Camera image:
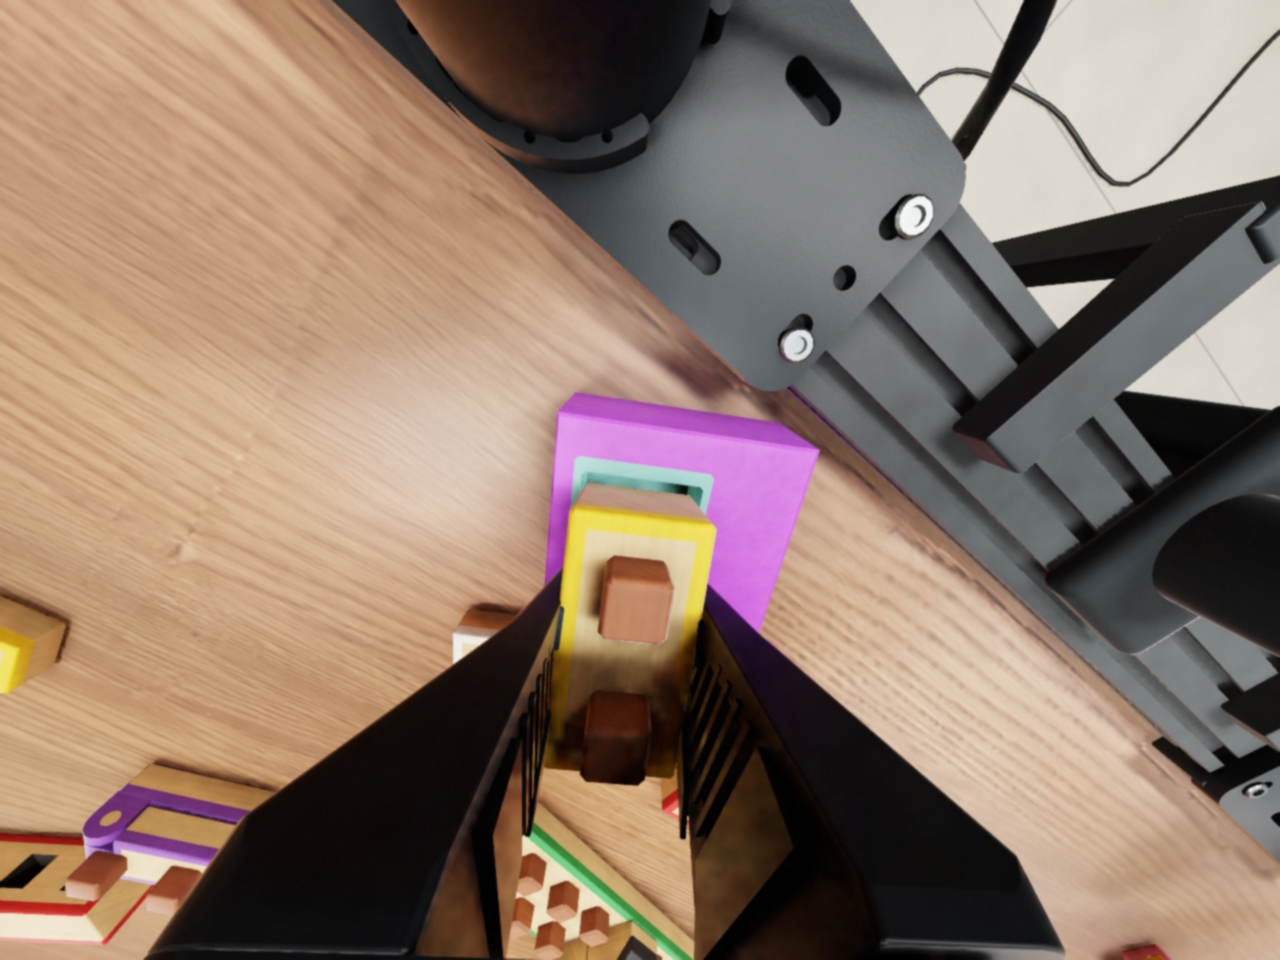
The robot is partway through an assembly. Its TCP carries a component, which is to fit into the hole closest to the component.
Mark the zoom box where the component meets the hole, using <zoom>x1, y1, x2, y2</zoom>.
<zoom>380, 340, 880, 840</zoom>
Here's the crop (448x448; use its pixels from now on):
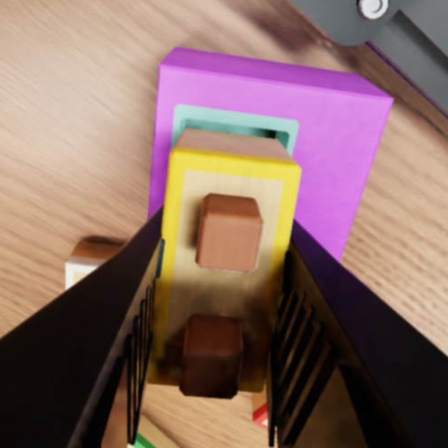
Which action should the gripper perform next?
Tilt the component's back end 12° further from the camera, pivoting on its leading end. Then push it straight in.
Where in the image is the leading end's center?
(219, 224)
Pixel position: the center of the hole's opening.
(221, 211)
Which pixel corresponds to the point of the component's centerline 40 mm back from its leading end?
(219, 304)
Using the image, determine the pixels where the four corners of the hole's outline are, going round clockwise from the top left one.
(180, 117), (290, 132), (254, 288), (164, 278)
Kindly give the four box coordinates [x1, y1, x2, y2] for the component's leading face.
[163, 126, 280, 313]
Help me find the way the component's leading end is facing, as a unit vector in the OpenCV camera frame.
[-0.04, -0.17, 0.98]
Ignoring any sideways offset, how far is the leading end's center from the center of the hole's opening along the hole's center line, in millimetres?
8.3 mm
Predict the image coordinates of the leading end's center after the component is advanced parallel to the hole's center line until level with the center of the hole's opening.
(220, 210)
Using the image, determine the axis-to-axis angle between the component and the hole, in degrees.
12°
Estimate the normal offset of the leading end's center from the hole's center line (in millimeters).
0.9 mm
